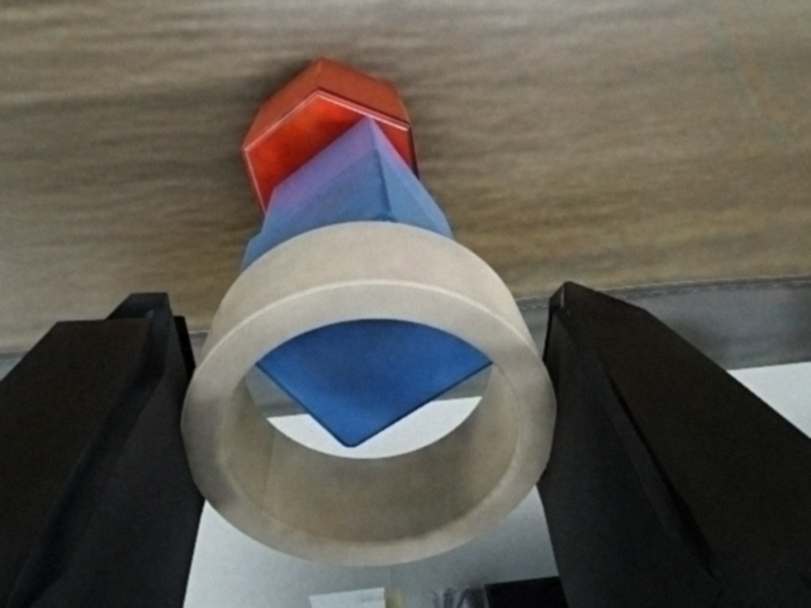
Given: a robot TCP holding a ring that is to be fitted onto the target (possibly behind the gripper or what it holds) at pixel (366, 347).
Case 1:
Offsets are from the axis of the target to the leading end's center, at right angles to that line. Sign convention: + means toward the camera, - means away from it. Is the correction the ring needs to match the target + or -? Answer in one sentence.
The correction is -.
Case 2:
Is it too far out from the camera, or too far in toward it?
Too far in toward the camera, 2 mm.
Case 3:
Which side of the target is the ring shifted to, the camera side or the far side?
The camera side, 2 mm.
